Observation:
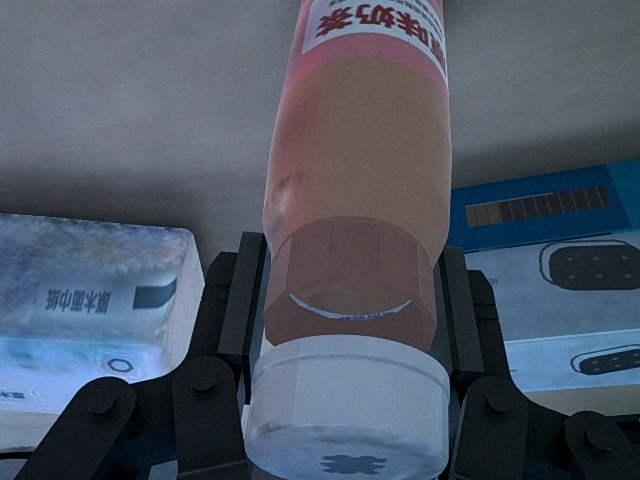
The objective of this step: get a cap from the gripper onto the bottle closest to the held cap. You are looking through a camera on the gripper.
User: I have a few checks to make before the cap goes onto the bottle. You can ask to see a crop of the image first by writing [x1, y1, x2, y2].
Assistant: [170, 160, 490, 480]
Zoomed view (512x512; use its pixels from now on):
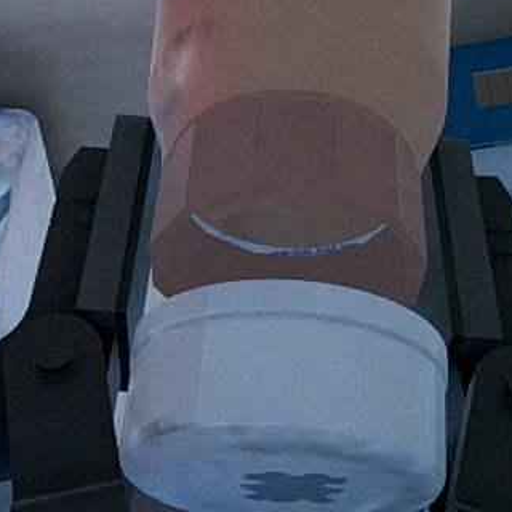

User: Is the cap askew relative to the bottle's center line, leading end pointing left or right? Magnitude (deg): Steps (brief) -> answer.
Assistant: Leading end at (288, 352)
10 mm back along its center line: (285, 427)
If it were straight, that would be at (286, 424)
The difference has a component of 1.6 px left
At about 8.03 px/mm, that's 1.6 / 8.03 = 0.2 mm
Its tail end leans asin(0.2 / 10) = 1° that way, so its leading end points right
So: right, 1°

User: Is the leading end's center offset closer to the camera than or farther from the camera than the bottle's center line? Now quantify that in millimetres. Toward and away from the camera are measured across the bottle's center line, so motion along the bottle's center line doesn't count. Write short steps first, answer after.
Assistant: Leading end at (288, 352), bottle at (285, 276)
Gap along the axis ≈ 4.2 mm
Pushed straight on, it lands at (289, 324)
Its miss has a component of 47.6 px farther from the camera
Scale that way ≈ 4.17 px/mm
Offset = 47.6 / 4.17 = 11.4 mm
So: farther, 11.4 mm
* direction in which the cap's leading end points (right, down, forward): [0.08, -0.79, 0.60]
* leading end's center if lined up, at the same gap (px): (284, 305)
